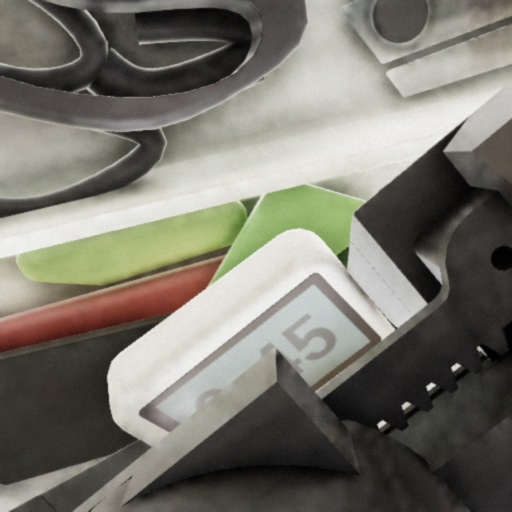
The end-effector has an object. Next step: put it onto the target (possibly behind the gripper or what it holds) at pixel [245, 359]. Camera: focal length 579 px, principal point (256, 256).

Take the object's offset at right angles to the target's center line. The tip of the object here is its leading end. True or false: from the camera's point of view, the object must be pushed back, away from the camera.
True
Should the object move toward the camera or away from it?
away
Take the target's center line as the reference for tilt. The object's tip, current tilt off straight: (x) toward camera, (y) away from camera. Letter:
x
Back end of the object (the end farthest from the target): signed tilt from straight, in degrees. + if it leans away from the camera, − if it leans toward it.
14.4°
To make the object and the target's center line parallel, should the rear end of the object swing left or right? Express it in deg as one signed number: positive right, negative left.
-1.6
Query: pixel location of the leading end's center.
(251, 342)
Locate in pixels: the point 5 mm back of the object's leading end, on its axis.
(255, 352)
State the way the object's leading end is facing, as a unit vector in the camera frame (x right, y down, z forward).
[-0.27, -0.45, 0.85]
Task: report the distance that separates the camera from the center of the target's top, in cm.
19.9 cm
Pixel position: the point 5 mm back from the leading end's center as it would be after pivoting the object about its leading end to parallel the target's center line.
(253, 348)
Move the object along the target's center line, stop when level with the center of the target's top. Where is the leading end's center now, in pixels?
(241, 318)
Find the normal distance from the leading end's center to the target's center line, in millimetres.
14.6 mm
